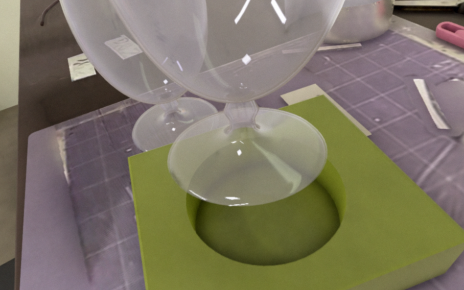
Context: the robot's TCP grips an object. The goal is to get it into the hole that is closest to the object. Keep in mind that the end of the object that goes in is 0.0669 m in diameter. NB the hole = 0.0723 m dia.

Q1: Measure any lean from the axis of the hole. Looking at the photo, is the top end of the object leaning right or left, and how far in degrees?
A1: Right, 2°
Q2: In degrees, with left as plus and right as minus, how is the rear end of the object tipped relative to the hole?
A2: -2°
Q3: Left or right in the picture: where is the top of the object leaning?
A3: Right
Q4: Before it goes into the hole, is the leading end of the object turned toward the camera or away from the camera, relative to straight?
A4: toward
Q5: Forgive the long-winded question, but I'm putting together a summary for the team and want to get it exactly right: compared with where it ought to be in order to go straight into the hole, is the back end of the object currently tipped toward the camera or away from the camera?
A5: Away
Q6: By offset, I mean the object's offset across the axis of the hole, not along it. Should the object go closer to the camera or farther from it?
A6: Closer
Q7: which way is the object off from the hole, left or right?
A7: left
